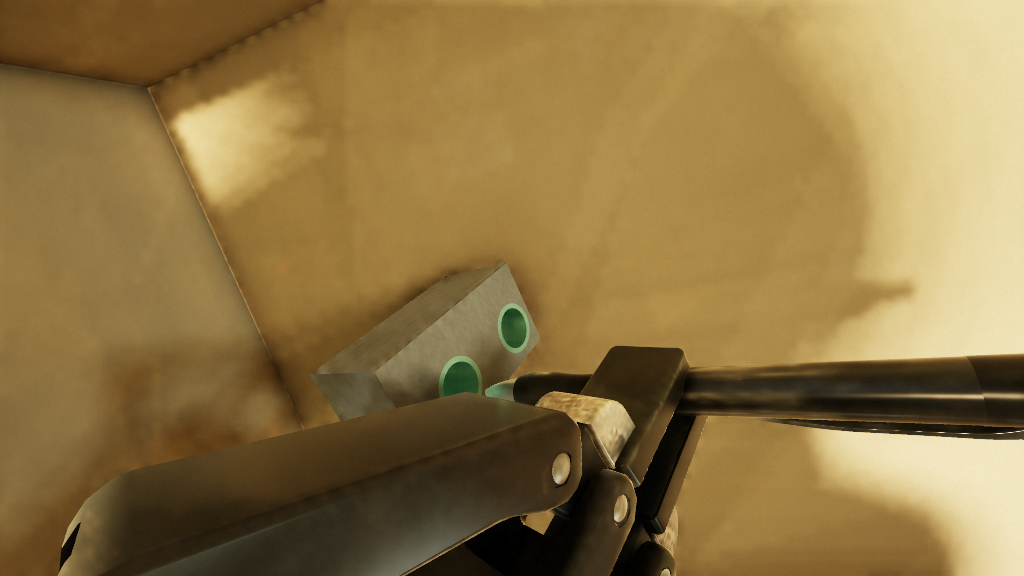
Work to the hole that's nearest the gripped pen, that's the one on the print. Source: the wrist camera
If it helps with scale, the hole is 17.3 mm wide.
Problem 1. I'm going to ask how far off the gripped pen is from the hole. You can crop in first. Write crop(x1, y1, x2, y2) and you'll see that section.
crop(400, 280, 600, 480)
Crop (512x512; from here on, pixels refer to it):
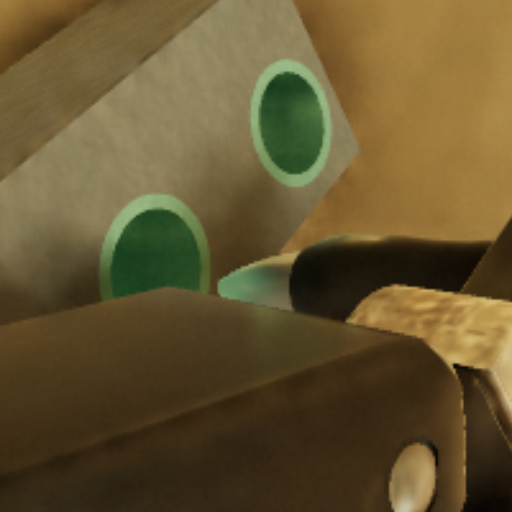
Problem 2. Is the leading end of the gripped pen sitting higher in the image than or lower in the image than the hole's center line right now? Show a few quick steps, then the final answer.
Leading end at (222, 287), hole at (157, 270)
Gap along the axis ≈ 5.8 mm
Pushed straight in, it lands at (192, 287)
Its miss has a component of 16.7 px toward the bottom of the picture
Scale that way ≈ 7.2 px/mm
Offset = 16.7 / 7.2 = 2.3 mm
Answer: lower
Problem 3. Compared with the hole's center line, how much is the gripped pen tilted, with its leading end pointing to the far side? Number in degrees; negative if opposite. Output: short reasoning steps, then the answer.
If it were straight, the gripped pen would be seen about 47° from end-on
It's seen about 47° from end-on
Its tail end leans 47 - 47 = 0°
Answer: 0
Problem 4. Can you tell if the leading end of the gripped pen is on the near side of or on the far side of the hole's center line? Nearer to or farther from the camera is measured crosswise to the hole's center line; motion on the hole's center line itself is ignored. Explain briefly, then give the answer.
Leading end at (222, 287), hole at (157, 270)
Gap along the axis ≈ 5.8 mm
Pushed straight in, it lands at (192, 287)
Its miss has a component of 35.5 px to the far side
Scale that way ≈ 5.03 px/mm
Offset = 35.5 / 5.03 = 7.1 mm
Answer: far side
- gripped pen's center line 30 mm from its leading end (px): (398, 286)
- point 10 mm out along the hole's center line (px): (208, 270)
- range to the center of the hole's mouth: 14.9 cm
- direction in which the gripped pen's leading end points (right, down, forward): [-0.77, 0.17, 0.62]
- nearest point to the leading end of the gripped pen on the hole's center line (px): (187, 270)
